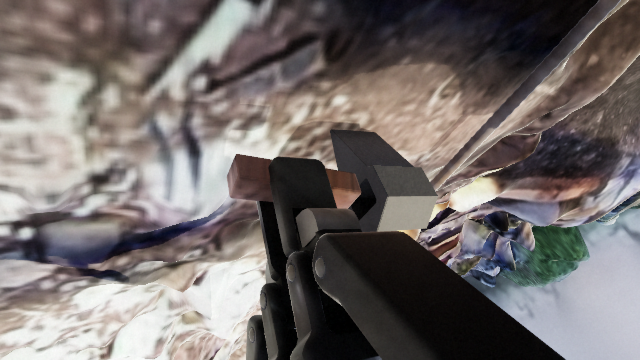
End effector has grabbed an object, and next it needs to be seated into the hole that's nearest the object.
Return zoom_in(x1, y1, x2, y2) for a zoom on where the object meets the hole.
zoom_in(200, 80, 470, 350)
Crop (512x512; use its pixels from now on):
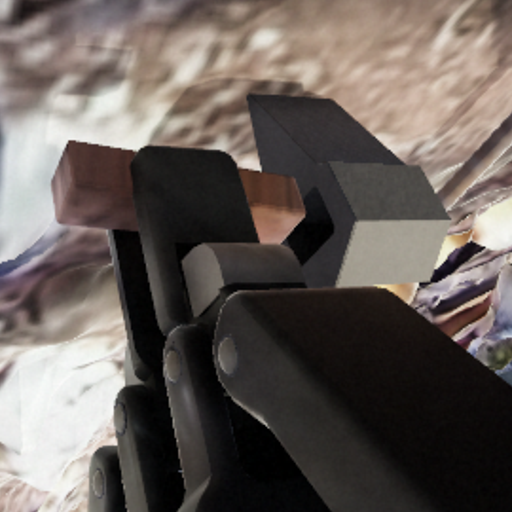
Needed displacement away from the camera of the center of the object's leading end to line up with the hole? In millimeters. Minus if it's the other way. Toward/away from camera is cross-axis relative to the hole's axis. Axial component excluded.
21.3
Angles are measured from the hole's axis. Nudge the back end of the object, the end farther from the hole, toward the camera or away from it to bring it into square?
Toward the camera
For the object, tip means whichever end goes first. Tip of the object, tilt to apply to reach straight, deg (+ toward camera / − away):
-4.3°
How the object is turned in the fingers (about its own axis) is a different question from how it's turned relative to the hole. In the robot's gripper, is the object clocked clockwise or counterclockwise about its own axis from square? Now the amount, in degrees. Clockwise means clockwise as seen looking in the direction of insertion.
0.4° counterclockwise
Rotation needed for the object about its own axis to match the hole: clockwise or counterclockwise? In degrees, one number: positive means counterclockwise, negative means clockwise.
2.5
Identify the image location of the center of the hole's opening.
(307, 227)
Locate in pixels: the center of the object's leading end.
(288, 213)
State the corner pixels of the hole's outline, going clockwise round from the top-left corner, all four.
(315, 184), (337, 229), (299, 269), (280, 225)
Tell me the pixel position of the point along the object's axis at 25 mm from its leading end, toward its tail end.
(187, 201)
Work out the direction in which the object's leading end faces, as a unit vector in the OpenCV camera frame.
[0.87, 0.11, 0.47]
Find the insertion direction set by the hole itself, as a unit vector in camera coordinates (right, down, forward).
[0.84, 0.01, 0.54]
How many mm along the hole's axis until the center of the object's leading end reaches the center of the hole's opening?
22.8 mm
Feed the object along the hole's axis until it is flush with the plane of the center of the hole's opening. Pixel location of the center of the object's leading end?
(363, 213)
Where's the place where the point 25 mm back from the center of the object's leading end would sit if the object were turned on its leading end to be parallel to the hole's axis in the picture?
(191, 213)
